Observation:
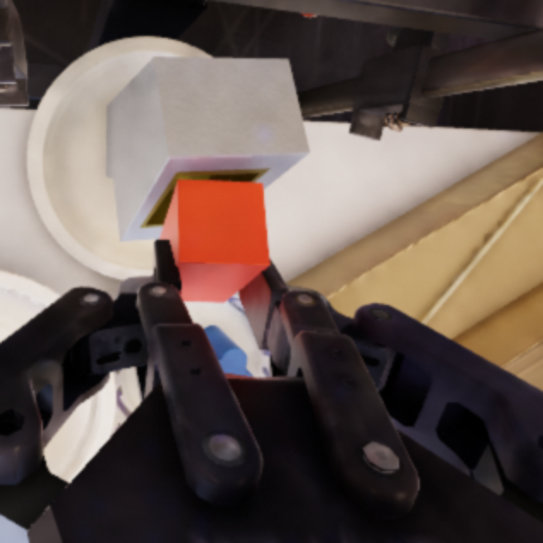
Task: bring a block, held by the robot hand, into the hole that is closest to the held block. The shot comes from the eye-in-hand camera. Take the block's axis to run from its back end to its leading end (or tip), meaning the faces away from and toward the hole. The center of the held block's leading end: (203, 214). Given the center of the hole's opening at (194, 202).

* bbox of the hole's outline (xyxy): [145, 173, 260, 225]
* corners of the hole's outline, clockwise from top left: (179, 176), (260, 173), (205, 221), (145, 225)
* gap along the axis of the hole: 8 mm
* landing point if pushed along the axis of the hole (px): (200, 195)
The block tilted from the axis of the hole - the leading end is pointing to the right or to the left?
right
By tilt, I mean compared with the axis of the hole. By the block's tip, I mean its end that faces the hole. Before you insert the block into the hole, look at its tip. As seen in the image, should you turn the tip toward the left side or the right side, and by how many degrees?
The left side, 7 degrees
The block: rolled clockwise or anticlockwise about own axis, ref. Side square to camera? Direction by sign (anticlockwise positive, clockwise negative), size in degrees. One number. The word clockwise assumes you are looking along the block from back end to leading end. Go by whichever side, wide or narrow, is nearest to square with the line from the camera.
-12
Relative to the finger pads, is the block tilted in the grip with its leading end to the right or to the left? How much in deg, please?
left, 2 degrees
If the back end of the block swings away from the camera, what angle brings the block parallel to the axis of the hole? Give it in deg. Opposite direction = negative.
7
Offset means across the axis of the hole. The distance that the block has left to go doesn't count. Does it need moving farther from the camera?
Yes.
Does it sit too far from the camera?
No.
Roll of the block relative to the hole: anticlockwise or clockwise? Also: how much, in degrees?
anticlockwise, 7 degrees
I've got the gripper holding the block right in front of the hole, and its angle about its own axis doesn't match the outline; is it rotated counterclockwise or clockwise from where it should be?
It's rotated 7° counterclockwise from where it should be.
